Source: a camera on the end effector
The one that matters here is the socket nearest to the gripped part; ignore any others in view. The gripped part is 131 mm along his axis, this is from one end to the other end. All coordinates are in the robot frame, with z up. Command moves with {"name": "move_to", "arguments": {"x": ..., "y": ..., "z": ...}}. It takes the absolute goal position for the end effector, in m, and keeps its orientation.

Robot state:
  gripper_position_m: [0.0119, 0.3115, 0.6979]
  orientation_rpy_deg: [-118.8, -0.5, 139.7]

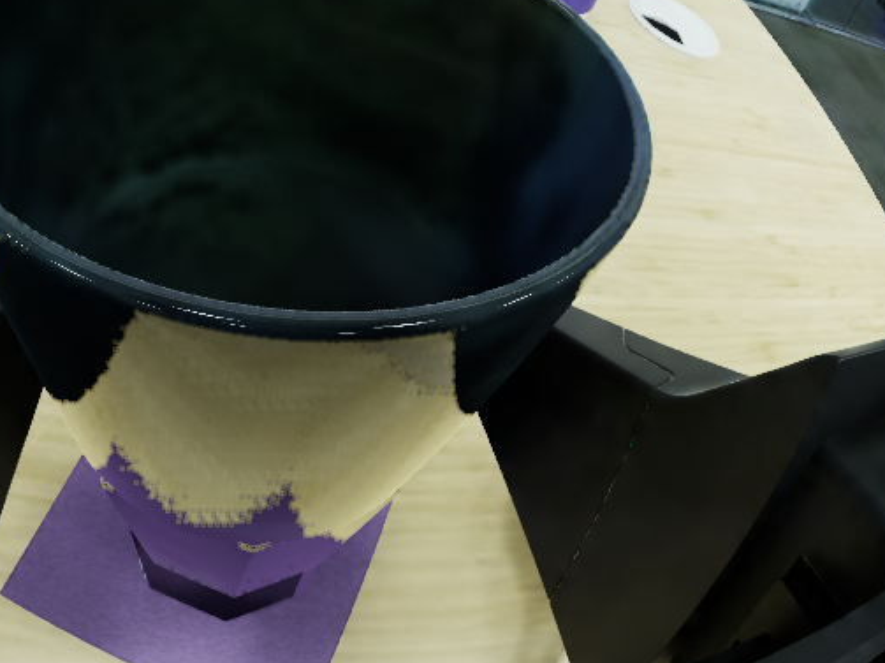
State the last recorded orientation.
[-118.8, -0.5, 139.7]
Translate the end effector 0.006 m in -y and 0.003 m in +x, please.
{"name": "move_to", "arguments": {"x": 0.0149, "y": 0.3055, "z": 0.6979}}
